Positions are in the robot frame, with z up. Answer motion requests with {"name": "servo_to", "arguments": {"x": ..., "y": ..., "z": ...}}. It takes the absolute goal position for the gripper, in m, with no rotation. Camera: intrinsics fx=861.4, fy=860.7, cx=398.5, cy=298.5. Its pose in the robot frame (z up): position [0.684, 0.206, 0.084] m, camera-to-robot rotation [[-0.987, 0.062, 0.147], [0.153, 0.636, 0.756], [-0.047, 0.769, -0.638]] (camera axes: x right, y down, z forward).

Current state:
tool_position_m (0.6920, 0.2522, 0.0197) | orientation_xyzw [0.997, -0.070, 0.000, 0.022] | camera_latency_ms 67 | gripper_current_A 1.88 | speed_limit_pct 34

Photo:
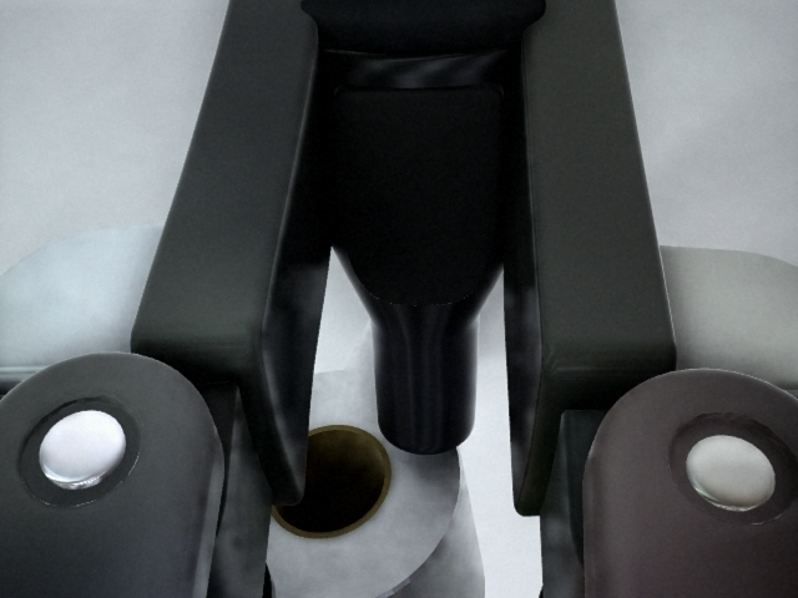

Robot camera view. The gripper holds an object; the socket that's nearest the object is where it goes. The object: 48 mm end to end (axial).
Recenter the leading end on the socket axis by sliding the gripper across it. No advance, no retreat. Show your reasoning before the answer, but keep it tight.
Now at (0.6920, 0.2522, 0.0197)
Move by (0.0114, 0.0000, 0.0052)
x: 0.6920 + 0.0114 = 0.7034
y: 0.2522 + 0.0000 = 0.2522
z: 0.0197 + 0.0052 = 0.0249
So: {"name": "servo_to", "arguments": {"x": 0.7034, "y": 0.2522, "z": 0.0249}}
